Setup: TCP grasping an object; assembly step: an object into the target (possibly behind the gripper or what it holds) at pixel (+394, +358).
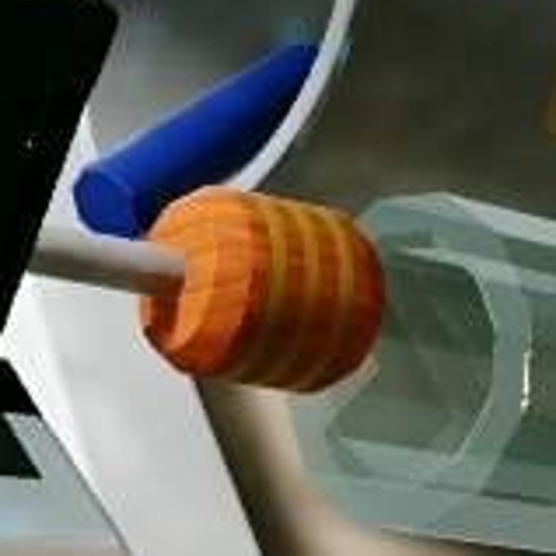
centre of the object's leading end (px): (338, 305)
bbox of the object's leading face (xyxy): [291, 226, 390, 387]
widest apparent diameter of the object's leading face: 163 px
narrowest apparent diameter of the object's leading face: 96 px
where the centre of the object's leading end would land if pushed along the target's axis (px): (374, 313)
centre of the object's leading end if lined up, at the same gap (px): (357, 351)
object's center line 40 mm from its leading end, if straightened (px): (93, 254)

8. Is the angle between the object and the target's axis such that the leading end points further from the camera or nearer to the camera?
nearer

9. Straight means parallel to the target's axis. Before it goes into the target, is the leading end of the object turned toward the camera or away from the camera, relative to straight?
toward

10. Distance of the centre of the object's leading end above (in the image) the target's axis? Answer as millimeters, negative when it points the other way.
+5.6

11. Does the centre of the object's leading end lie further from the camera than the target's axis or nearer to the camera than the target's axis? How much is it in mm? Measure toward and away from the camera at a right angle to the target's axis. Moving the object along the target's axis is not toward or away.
further, 5.6 mm

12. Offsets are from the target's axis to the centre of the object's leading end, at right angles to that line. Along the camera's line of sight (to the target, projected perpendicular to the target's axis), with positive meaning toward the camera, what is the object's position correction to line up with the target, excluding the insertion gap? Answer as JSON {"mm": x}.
{"mm": 5.6}
